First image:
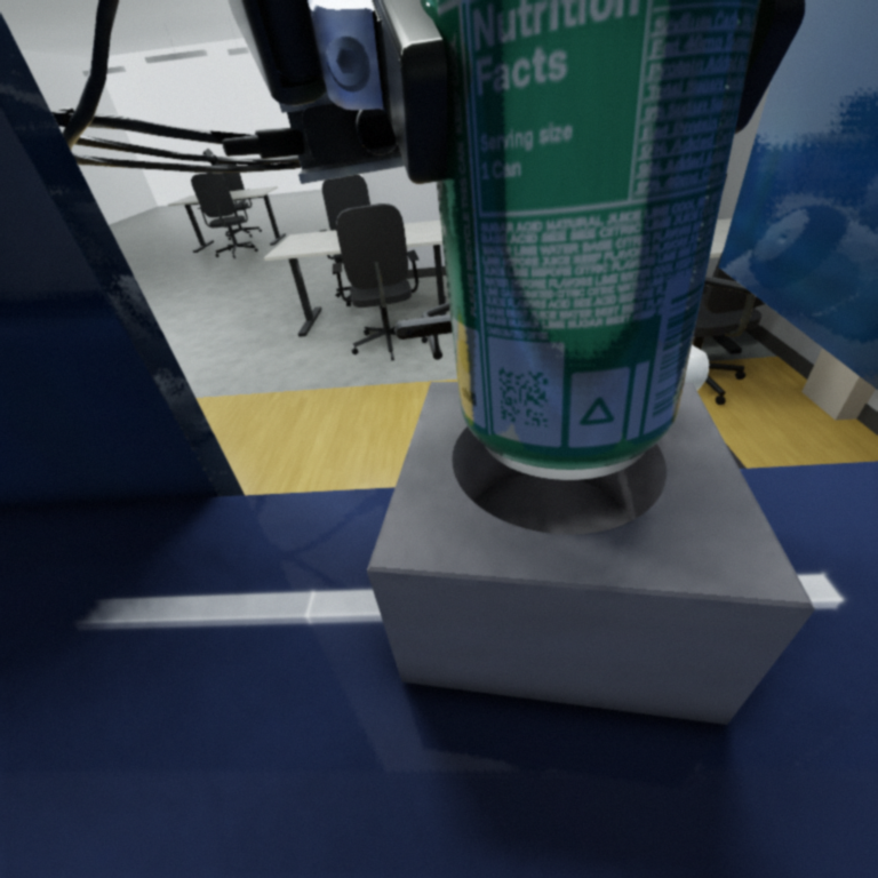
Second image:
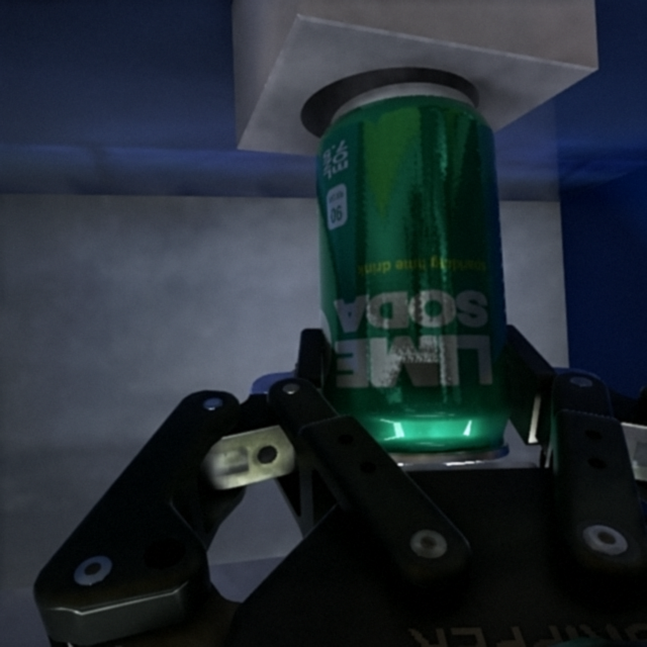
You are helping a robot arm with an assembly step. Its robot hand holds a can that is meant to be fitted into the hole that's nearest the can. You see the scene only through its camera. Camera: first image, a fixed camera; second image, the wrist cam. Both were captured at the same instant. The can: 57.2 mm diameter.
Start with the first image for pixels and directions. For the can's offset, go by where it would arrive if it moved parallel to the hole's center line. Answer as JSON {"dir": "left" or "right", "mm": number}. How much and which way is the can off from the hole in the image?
{"dir": "right", "mm": 1.6}
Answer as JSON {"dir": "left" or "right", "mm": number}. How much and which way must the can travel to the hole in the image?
{"dir": "left", "mm": 1.6}
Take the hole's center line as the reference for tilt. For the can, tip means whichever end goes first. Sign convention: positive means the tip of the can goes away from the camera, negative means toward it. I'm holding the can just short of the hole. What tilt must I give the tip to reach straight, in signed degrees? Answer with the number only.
4
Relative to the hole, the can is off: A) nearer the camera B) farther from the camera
B
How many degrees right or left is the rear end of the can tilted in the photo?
3° left.
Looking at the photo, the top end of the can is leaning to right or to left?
left
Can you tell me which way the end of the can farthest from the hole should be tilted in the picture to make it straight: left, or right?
Right
